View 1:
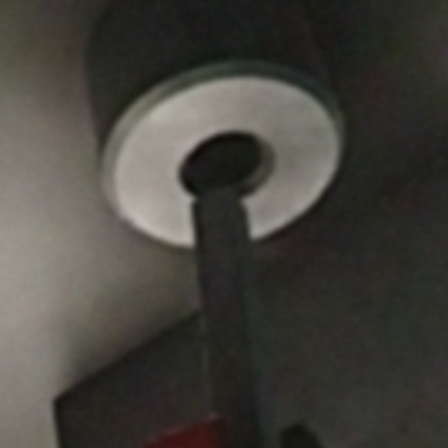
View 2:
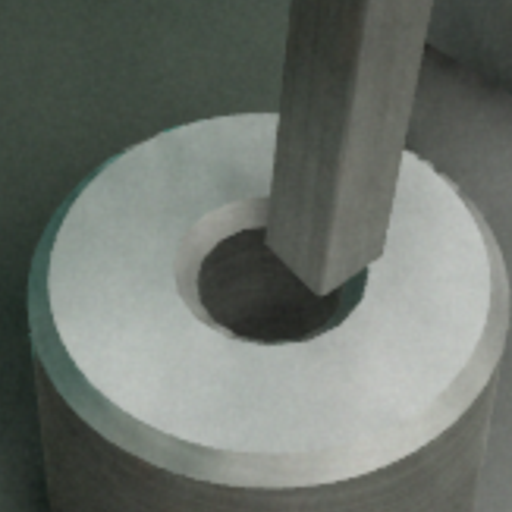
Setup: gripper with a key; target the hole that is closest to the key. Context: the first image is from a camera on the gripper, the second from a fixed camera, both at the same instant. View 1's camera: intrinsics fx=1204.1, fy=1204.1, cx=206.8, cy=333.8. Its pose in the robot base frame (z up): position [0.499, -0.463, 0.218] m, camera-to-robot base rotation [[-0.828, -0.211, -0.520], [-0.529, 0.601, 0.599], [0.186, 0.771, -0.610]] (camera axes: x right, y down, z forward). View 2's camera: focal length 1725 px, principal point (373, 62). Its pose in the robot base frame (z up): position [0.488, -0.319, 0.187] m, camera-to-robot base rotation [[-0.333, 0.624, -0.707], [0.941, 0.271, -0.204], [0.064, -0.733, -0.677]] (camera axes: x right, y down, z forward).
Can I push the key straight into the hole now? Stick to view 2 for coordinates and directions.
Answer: Not yet. Swing the key's back end 3 deg left and 6 deg away from the camera, pivoting on its leading end. Move the key 5 mm left. Then slide it straight in.
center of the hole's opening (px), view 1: (227, 168)
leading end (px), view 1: (218, 203)
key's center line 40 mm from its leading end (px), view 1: (240, 389)
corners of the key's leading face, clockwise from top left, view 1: (187, 199), (227, 181), (248, 208), (209, 225)
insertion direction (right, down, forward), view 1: [-0.19, -0.77, 0.61]
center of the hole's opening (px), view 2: (271, 267)
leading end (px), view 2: (323, 249)
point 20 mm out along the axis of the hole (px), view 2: (277, 110)
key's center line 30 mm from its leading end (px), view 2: (358, 20)
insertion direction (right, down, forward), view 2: [-0.06, 0.73, 0.68]
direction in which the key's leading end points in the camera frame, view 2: [-0.11, 0.66, 0.74]
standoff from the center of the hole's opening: 4 mm
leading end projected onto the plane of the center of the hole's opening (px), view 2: (321, 281)
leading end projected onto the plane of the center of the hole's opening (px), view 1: (213, 186)

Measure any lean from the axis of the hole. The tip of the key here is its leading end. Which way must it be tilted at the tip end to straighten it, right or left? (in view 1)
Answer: left

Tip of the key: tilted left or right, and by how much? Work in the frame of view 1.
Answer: Right by 6°
